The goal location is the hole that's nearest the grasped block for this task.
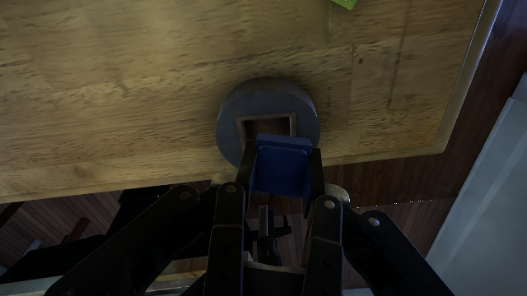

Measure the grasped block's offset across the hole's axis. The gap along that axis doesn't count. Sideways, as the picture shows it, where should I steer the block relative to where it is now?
Further left

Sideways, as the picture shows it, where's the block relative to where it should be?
Too far right

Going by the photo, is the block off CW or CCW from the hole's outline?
It's off 11° CW.

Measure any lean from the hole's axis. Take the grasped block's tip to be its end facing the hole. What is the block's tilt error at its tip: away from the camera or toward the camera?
The tip is off by 24° away from the camera.

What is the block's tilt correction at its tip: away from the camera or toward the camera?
The tip needs 24° toward the camera.

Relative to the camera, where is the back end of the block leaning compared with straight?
Toward the camera

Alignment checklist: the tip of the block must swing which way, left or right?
left

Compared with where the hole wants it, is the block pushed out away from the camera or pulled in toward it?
Pushed out
